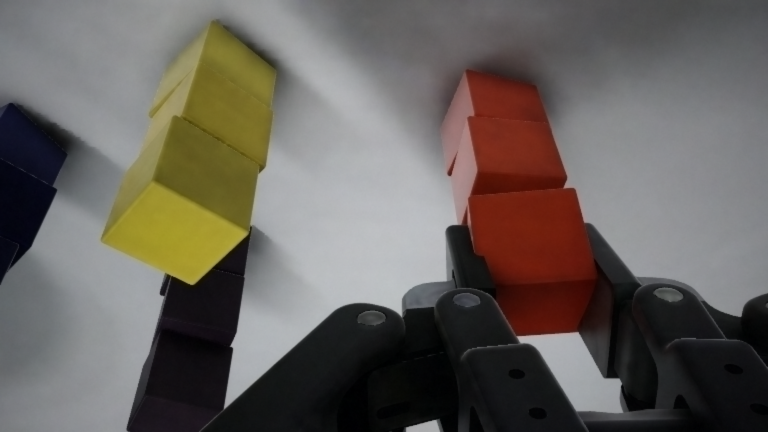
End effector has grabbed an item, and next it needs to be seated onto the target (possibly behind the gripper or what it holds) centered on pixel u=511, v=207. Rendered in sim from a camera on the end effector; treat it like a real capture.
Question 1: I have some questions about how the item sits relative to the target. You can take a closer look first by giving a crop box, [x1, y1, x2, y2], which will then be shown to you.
[330, 30, 680, 380]
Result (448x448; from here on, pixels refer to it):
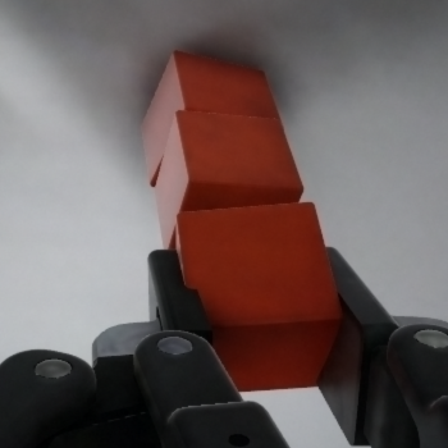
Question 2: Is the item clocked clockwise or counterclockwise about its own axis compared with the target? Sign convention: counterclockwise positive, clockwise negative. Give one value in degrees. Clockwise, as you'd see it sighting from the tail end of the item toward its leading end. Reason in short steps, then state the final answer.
Across its leading end, its midline runs from [175, 251] to [306, 240]
Matched to the target, that would run from [177, 241] to [302, 249]
So it's rolled about 14° counterclockwise
Final answer: 14
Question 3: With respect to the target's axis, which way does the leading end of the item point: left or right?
right
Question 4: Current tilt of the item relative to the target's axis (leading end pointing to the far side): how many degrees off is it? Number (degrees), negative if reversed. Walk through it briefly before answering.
Leading end at [240, 245]
20 mm back along its center line: [256, 333]
If it were straight, that would be at [259, 324]
The difference has a component of 9.4 px to the far side
At about 3.42 px/mm, that's 9.4 / 3.42 = 2.7 mm
Its tail end leans asin(2.7 / 20) = 8° that way, so its leading end points to the near side
Final answer: -8
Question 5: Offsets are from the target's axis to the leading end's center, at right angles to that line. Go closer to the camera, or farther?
Farther.
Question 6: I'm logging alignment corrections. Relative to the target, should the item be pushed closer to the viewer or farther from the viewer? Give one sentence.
It should be pushed farther from the viewer.
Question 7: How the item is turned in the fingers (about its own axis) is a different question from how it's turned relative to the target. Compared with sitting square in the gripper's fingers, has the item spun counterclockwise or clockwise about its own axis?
counterclockwise
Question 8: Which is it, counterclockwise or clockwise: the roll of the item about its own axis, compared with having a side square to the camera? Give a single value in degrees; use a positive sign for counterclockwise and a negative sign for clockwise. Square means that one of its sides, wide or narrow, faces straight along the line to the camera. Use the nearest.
-9
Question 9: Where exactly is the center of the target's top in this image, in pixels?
[232, 227]
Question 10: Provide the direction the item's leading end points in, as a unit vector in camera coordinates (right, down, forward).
[-0.03, -0.80, 0.61]
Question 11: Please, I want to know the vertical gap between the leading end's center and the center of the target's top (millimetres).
18.2 mm
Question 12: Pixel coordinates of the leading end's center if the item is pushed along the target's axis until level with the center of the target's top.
[225, 185]
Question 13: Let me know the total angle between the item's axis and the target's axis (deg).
8°
